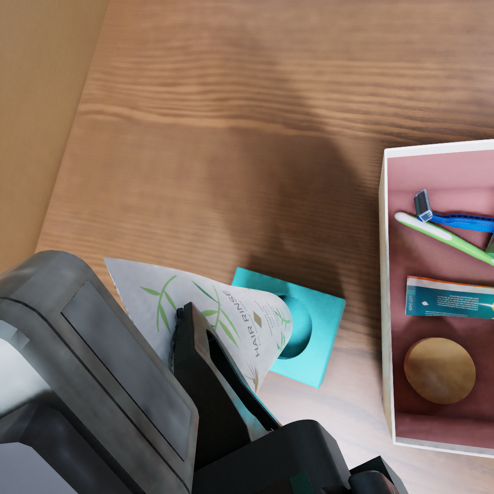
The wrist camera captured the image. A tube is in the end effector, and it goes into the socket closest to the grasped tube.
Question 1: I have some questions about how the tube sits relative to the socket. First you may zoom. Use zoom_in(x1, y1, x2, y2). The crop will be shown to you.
zoom_in(160, 230, 360, 430)
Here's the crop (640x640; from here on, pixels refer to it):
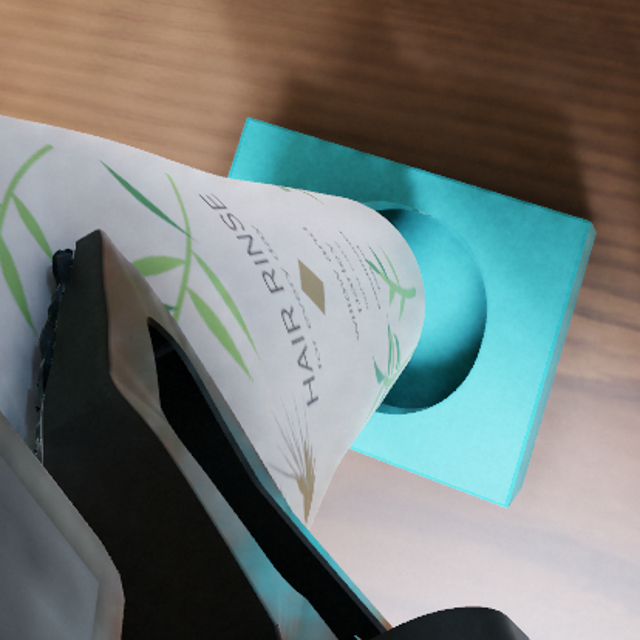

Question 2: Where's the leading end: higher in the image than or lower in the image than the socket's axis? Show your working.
Leading end at [322, 300], socket at [385, 306]
Gap along the axis ≈ 20.6 mm
Pushed straight in, it lands at [341, 301]
Its miss has a component of 4.8 px toward the top of the picture
Scale that way ≈ 4.1 px/mm
Offset = 4.8 / 4.1 = 1.2 mm
Answer: higher

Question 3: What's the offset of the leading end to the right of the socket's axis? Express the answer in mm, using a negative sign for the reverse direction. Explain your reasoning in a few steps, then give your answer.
Leading end at [322, 300], socket at [385, 306]
Gap along the axis ≈ 20.6 mm
Pushed straight in, it lands at [341, 301]
Its miss has a component of 44.6 px to the left
Scale that way ≈ 3.96 px/mm
Offset = 44.6 / 3.96 = 11.3 mm
Answer: -11.3

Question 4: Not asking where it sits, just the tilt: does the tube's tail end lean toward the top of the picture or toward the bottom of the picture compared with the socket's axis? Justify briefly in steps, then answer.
Leading end at [322, 300]
50 mm back along its center line: [276, 316]
If it were straight, that would be at [265, 296]
The difference has a component of 20.5 px toward the bottom of the picture
At about 5.15 px/mm, that's 20.5 / 5.15 = 4.0 mm
Its tail end leans asin(4.0 / 50) = 5° that way, so its leading end points toward the top of the picture
Answer: down
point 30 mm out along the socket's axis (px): [361, 304]
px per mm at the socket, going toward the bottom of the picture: 4.1
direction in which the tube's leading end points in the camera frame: [0.22, 0.12, 0.97]
